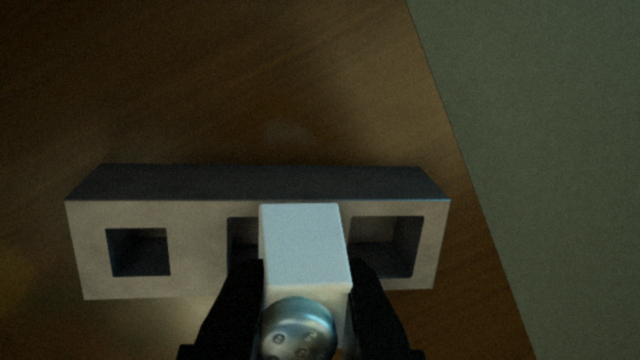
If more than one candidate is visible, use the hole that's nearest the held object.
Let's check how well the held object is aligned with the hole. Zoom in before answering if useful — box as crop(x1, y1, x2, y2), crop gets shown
crop(200, 100, 460, 360)
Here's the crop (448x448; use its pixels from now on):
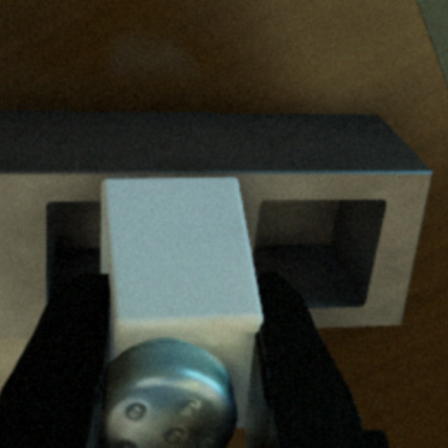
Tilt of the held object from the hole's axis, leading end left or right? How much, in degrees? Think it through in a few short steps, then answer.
Leading end at (167, 235)
50 mm back along its center line: (180, 365)
If it were straight, that would be at (186, 364)
The difference has a component of 5.9 px left
At about 5.0 px/mm, that's 5.9 / 5.0 = 1.2 mm
Its rear end leans asin(1.2 / 50) = 1° that way, so its leading end points right
So: 1 degree right
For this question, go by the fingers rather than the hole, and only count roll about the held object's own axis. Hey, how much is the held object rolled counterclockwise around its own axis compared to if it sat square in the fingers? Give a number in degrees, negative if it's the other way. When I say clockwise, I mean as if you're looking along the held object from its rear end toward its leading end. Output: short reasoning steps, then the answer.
Across its leading end, its midline runs from (99, 236) to (233, 233)
Square in the fingers, that would run from (99, 235) to (233, 235)
So it's rolled about 1° counterclockwise
So: 1
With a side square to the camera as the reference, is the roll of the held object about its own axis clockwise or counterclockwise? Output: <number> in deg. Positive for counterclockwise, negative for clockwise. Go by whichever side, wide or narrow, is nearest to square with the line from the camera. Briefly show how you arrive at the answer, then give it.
Across its leading end, its midline runs from (99, 236) to (233, 233)
Square to the camera, that would run from (100, 242) to (233, 227)
So it's rolled about 6° clockwise
So: -6
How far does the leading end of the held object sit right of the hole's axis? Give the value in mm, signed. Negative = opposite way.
14.7
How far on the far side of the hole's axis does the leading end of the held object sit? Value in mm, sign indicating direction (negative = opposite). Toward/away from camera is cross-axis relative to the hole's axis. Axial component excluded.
-6.7
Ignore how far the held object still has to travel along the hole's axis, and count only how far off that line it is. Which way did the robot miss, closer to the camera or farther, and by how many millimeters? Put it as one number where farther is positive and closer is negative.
-6.7 mm
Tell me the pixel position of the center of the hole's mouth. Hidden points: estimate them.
(113, 259)
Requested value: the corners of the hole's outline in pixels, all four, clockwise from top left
(42, 201), (183, 200), (177, 312), (46, 315)
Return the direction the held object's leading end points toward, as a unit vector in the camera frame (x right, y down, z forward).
[-0.10, -0.40, 0.91]
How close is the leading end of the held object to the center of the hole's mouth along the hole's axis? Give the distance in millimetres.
1.0 mm
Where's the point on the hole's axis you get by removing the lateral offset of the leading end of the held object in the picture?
(113, 261)
